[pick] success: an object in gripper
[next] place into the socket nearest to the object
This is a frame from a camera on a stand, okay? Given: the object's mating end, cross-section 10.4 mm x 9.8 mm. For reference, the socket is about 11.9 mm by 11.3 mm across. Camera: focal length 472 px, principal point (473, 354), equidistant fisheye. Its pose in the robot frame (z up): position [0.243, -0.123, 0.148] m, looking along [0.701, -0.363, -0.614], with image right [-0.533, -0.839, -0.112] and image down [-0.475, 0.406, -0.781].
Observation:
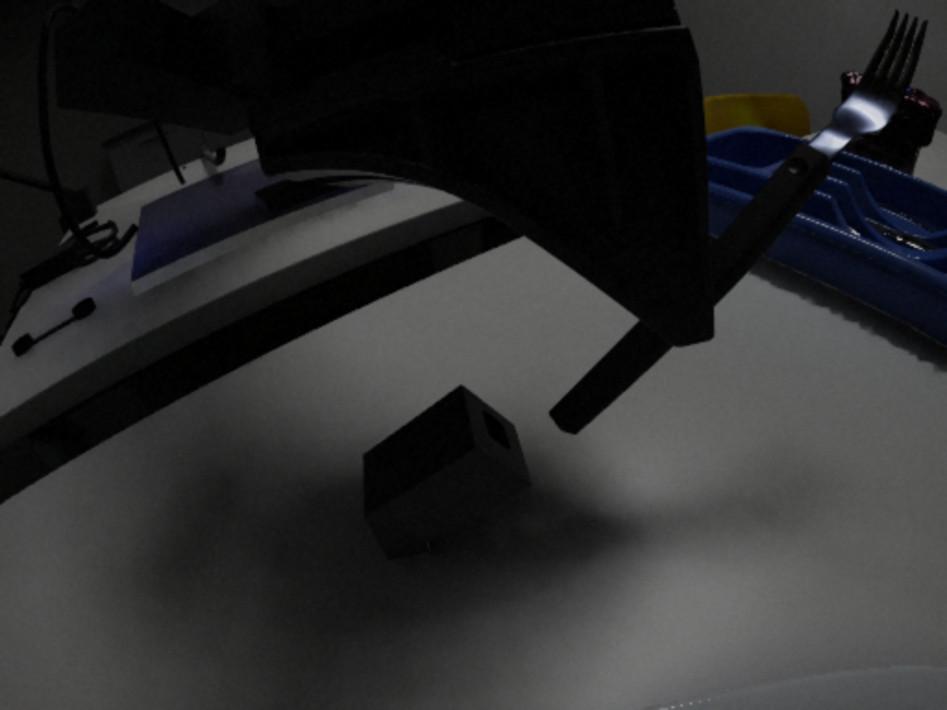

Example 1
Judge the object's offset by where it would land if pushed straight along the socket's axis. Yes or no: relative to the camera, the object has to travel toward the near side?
Yes
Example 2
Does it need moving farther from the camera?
No.
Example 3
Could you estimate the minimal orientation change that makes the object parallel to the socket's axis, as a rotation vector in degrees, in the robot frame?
[5, -6, -6]
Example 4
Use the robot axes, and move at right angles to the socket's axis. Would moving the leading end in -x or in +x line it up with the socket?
+x
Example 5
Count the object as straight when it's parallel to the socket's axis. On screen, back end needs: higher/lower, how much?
Lower, 10°
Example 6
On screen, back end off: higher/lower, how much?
Higher, 10°
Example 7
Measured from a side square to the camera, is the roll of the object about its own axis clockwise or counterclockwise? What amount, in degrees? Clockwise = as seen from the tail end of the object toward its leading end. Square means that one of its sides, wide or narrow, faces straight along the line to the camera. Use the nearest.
clockwise, 29°
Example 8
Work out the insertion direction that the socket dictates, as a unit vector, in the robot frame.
[0.35, 0.76, -0.54]
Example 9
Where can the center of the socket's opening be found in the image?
(496, 430)
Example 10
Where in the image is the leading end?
(561, 425)
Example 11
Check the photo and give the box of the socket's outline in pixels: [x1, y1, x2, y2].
[482, 410, 510, 449]
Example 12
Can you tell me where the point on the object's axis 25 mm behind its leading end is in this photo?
(622, 366)
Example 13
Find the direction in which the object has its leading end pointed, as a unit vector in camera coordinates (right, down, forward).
[-0.66, 0.70, 0.27]
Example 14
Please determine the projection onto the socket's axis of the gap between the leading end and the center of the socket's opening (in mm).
16.8 mm
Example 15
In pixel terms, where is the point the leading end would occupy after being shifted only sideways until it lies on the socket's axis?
(541, 400)
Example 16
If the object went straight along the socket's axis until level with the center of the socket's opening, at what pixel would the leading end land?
(516, 453)
